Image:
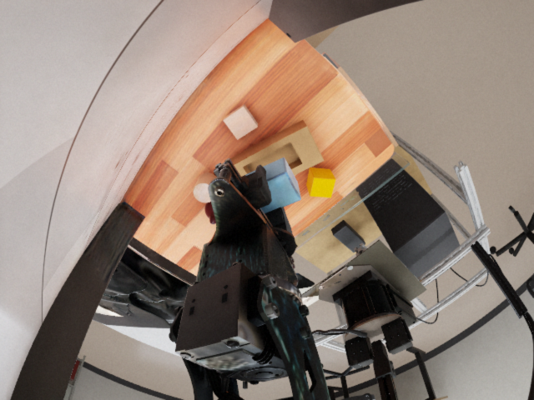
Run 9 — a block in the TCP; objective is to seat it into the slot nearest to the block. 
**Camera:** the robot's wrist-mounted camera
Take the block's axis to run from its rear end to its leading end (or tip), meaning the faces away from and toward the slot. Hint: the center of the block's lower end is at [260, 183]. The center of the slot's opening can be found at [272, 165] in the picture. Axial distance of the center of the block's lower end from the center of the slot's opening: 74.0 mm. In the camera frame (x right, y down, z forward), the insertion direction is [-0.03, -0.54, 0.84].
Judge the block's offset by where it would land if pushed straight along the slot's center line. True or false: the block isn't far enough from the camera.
True

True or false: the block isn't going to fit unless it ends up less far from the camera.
False

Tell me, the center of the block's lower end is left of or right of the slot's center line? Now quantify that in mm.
left, 13.7 mm

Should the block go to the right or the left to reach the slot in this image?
The right

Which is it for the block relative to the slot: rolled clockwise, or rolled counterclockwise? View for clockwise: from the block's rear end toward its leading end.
clockwise

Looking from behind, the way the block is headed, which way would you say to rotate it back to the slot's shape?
Counterclockwise.

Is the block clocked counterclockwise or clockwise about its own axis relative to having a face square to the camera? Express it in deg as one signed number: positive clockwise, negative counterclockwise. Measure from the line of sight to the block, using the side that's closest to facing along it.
-30

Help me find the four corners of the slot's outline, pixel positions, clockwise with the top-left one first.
[242, 167], [290, 141], [302, 163], [256, 187]

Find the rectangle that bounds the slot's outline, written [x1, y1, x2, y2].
[242, 141, 302, 187]

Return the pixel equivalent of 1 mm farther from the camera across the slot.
0.8

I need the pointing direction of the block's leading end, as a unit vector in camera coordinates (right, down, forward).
[0.00, -0.55, 0.84]

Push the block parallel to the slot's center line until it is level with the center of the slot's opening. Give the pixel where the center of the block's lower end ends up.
[259, 152]
